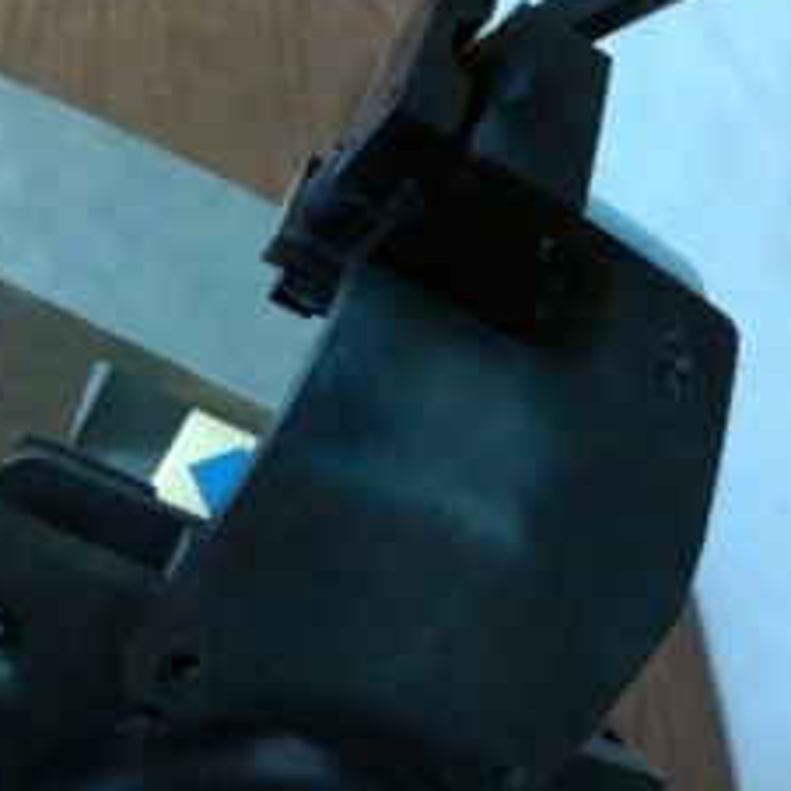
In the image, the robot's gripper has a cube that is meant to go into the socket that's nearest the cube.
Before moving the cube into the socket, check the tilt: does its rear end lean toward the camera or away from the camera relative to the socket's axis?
Away

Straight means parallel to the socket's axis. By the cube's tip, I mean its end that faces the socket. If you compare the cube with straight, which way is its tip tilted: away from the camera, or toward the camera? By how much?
Toward the camera, 2 degrees

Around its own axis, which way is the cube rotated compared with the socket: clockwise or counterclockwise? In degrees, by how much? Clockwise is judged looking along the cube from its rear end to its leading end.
Counterclockwise, 1 degree
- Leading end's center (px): [266, 494]
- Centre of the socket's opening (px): [178, 457]
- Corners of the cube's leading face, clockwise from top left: [194, 406], [408, 505], [320, 560], [149, 484]
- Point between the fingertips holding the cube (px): [221, 583]
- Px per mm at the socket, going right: 4.3
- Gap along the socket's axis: 1.1 mm
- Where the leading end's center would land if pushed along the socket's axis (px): [268, 490]
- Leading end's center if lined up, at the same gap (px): [176, 461]
